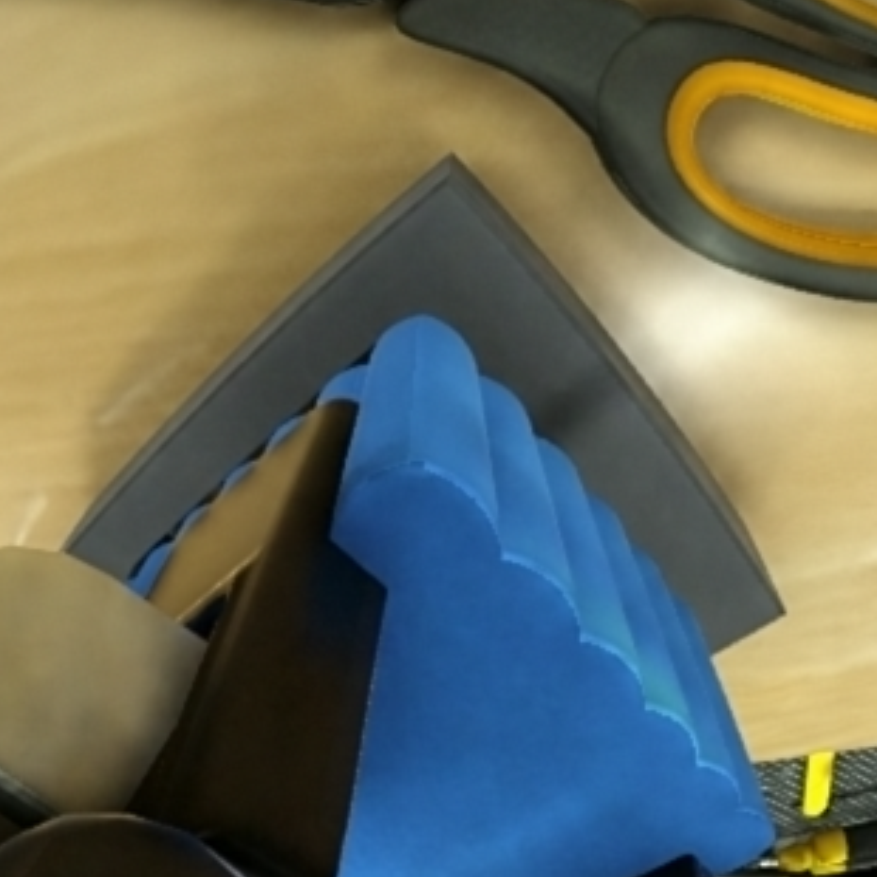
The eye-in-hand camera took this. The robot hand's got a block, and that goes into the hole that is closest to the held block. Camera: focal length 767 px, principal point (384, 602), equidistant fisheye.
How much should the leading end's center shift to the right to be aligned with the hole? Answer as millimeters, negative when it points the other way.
-0.5
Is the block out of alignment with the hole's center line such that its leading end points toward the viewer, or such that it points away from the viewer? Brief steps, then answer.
Leading end at (351, 650)
10 mm back along its center line: (342, 717)
If it were straight, that would be at (339, 719)
The difference has a component of 2.8 px toward the viewer
At about 6.57 px/mm, that's 2.8 / 6.57 = 0.4 mm
Its tail end leans asin(0.4 / 10) = 2° that way, so its leading end points away from the viewer
=> away
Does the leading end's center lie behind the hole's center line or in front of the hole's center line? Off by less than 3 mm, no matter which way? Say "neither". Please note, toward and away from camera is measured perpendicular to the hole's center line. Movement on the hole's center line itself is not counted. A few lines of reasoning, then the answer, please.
Leading end at (351, 650), hole at (361, 575)
Gap along the axis ≈ 30.3 mm
Pushed straight in, it lands at (378, 501)
Its miss has a component of 76.7 px toward the viewer
Scale that way ≈ 5.61 px/mm
Offset = 76.7 / 5.61 = 13.7 mm
=> in front
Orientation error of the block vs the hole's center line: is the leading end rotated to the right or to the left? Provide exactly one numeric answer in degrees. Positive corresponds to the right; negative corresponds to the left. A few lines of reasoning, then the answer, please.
Leading end at (351, 650)
10 mm back along its center line: (342, 717)
If it were straight, that would be at (339, 719)
The difference has a component of 2.4 px to the right
At about 10.1 px/mm, that's 2.4 / 10.1 = 0.2 mm
Its tail end leans asin(0.2 / 10) = 1° that way, so its leading end points to the left
=> -1
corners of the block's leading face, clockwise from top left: (42, 665), (424, 296), (708, 626), (313, 846)
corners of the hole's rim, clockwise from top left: (113, 585), (414, 310), (641, 566), (329, 747)
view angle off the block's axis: 42 degrees
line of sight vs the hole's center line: 38 degrees
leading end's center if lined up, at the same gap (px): (333, 729)
